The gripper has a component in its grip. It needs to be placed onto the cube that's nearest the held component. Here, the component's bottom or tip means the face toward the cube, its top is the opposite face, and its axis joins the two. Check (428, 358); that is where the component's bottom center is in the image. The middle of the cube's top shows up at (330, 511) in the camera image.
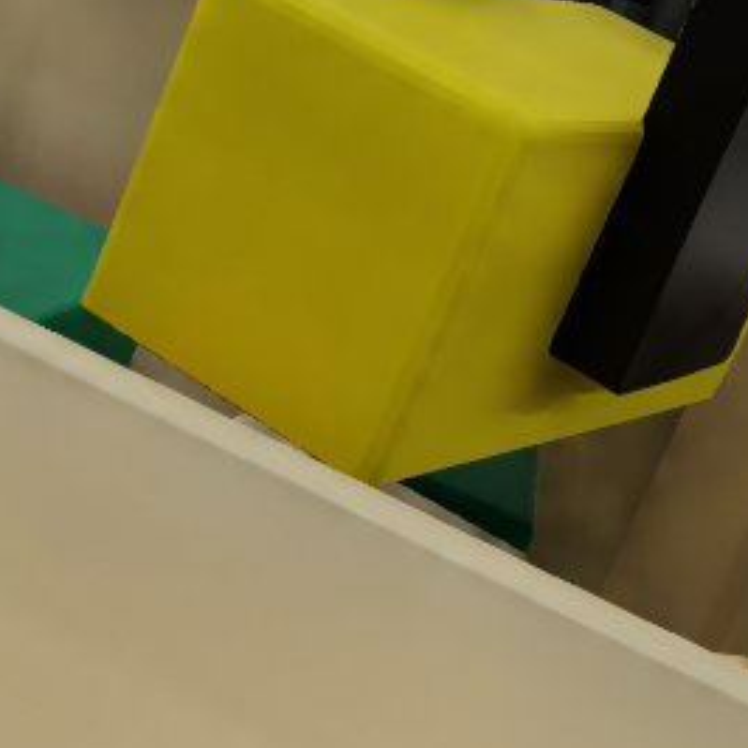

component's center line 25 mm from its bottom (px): (541, 85)
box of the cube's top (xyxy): [95, 401, 540, 644]
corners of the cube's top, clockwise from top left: (95, 460), (261, 401), (540, 557), (413, 644)
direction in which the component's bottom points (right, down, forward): [-0.38, 0.87, 0.31]
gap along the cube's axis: 17.2 mm
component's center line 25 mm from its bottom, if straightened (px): (548, 86)
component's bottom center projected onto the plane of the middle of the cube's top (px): (351, 533)

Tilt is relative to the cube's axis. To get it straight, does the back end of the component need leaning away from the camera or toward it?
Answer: Away from the camera

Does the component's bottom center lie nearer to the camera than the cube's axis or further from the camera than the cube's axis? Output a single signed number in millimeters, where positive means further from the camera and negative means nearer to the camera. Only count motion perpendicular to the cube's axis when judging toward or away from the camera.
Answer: -2.8

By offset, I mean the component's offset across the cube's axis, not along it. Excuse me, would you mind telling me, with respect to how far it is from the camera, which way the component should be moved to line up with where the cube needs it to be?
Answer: Farther from the camera

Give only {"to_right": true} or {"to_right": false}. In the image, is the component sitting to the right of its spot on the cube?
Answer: {"to_right": true}

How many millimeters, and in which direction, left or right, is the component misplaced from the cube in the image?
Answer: 2.4 mm, right

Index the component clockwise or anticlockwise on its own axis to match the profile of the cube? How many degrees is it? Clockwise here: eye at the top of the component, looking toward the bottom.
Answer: anticlockwise, 9 degrees

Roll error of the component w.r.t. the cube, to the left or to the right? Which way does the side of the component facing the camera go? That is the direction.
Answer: left
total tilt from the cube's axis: 2 degrees
